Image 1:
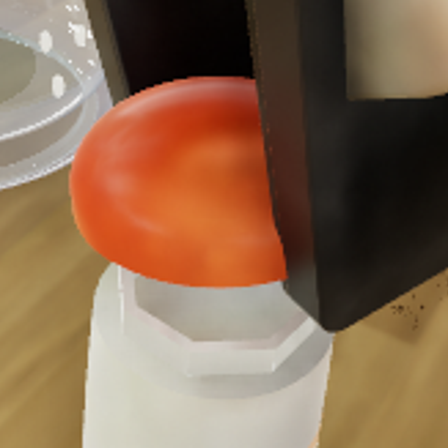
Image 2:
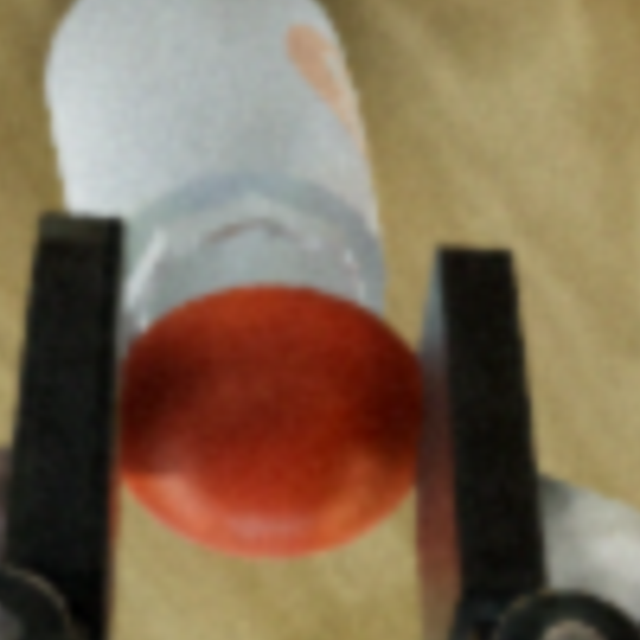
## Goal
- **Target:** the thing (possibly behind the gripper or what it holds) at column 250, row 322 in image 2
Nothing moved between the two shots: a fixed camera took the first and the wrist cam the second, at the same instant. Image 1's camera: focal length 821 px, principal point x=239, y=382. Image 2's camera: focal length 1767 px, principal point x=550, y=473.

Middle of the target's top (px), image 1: x=219, y=278
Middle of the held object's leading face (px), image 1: x=219, y=201
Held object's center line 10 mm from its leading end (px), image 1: x=219, y=109
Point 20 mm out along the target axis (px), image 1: x=238, y=124
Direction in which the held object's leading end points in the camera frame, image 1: [-0.01, 0.71, 0.71]
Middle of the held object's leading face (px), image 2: x=272, y=410
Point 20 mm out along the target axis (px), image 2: x=278, y=452
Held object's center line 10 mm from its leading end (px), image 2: x=273, y=482
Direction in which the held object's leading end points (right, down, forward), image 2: [-0.13, -0.66, 0.74]
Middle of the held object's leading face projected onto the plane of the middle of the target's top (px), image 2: x=256, y=336
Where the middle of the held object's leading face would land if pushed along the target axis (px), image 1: x=209, y=286
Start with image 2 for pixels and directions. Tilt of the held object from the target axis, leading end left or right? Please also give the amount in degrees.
7° right
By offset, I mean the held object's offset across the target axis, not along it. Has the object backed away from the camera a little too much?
Yes
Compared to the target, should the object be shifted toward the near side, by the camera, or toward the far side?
Toward the near side, 2 mm.
